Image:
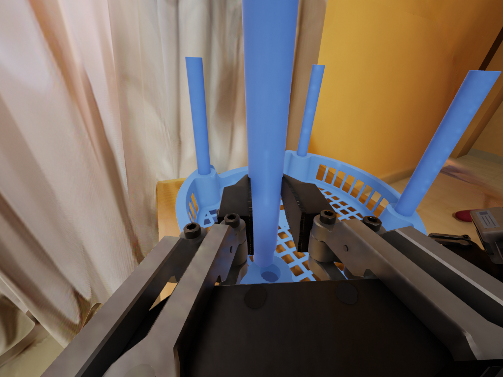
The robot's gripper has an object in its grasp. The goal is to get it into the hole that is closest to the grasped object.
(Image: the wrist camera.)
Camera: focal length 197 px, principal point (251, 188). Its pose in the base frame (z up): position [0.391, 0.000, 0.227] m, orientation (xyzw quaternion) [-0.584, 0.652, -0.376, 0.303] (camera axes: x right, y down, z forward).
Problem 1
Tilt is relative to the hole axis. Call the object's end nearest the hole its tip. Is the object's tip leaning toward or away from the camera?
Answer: It's leaning away from the camera.
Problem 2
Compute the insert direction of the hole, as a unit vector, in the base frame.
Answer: [0.00, 0.00, -1.00]
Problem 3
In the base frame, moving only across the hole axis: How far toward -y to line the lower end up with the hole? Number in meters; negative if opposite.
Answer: 0.0069
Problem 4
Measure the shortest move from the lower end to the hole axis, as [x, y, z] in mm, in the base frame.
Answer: [-4.1, -6.9, 0.0]
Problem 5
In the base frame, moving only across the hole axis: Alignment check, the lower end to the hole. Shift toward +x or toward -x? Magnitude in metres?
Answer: 0.0041 m -x
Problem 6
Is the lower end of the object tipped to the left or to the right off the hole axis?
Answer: right
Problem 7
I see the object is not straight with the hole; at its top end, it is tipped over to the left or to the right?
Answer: It is tipped to the left.
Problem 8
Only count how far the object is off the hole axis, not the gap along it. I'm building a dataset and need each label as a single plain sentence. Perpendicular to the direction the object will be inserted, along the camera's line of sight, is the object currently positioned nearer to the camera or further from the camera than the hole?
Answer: It is positioned further from the camera.
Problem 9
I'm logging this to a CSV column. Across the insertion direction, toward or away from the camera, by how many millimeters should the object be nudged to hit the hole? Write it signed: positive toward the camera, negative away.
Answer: 1.8
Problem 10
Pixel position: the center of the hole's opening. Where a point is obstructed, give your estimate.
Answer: (270, 272)
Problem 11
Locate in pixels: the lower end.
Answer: (263, 258)
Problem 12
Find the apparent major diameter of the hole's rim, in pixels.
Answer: 21
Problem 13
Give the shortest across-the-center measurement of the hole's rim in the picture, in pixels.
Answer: 18
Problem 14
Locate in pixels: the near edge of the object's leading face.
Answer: (261, 267)
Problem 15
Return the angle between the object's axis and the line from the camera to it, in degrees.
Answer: 33
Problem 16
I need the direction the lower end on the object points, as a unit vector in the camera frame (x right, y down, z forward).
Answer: [0.02, 0.79, 0.61]
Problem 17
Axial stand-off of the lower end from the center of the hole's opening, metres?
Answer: 0.0147 m
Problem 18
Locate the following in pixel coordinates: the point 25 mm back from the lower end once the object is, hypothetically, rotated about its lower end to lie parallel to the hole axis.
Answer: (265, 238)
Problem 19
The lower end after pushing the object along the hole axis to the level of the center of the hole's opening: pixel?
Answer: (262, 269)
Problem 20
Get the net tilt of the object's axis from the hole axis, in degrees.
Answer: 6
